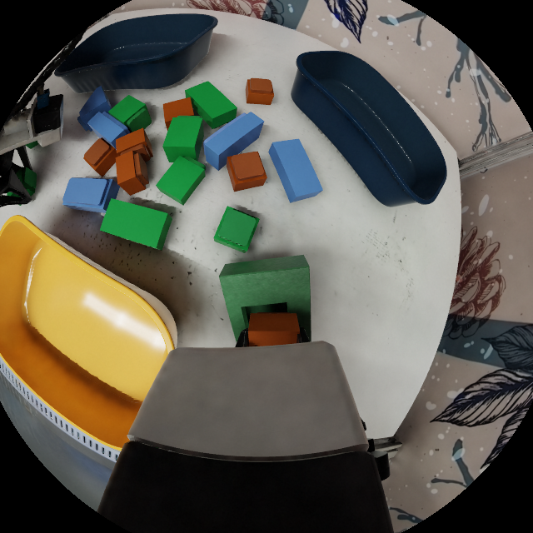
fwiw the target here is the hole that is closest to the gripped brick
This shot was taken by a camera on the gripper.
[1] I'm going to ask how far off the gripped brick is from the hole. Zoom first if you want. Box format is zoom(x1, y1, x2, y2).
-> zoom(230, 280, 330, 380)
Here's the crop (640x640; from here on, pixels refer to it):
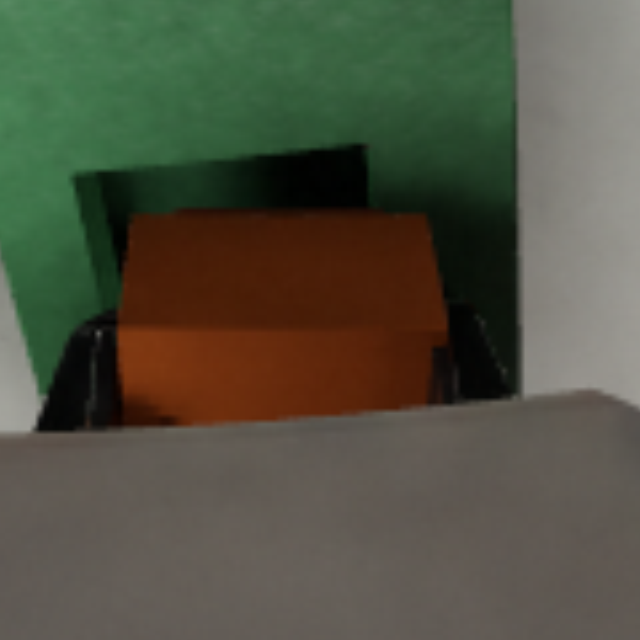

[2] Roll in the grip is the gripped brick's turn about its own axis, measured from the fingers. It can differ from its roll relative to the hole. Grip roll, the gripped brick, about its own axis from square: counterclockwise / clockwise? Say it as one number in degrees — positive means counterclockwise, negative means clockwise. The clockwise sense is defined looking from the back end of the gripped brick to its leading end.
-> -5

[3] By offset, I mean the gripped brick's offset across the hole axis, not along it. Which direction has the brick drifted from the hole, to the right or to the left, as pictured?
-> It has drifted to the right.

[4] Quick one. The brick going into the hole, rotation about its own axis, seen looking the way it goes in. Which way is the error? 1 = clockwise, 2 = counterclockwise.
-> 1

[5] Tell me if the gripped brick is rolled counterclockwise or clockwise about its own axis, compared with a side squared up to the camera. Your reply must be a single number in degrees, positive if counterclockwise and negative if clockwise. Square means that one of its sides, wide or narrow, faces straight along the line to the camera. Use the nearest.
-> -2

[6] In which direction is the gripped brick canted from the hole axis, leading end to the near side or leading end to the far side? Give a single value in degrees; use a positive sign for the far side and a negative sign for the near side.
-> -1

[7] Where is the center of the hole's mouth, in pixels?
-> (237, 277)

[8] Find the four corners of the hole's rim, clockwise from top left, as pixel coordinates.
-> (70, 173), (369, 142), (389, 367), (121, 392)

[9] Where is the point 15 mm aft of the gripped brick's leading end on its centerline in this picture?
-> (278, 385)

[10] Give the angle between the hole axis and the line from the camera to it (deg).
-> 38

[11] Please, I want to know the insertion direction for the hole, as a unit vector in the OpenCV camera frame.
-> [0.00, -0.38, 0.93]

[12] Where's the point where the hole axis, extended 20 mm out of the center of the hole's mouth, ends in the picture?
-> (237, 391)

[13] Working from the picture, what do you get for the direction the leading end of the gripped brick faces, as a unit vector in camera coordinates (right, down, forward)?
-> [0.01, -0.39, 0.92]

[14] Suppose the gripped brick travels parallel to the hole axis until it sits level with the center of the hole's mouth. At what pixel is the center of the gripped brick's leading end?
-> (275, 279)
